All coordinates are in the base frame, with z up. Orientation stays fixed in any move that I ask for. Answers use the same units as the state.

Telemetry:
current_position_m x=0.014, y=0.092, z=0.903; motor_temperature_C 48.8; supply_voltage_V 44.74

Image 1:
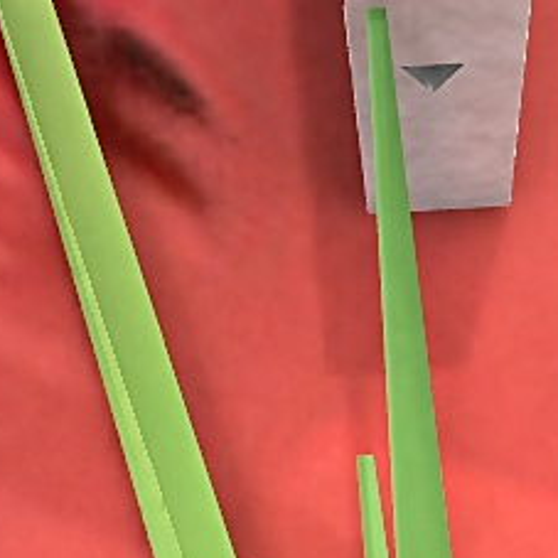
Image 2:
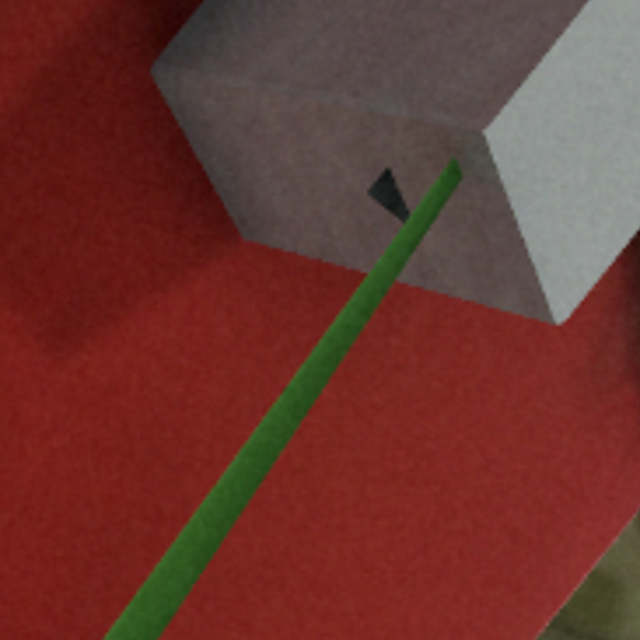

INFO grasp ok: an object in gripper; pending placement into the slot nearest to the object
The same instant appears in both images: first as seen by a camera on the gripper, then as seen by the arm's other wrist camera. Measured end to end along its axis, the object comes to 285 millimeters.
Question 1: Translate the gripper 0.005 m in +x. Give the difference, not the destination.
x=0.005, y=0.000, z=0.000
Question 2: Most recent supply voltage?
44.74 V
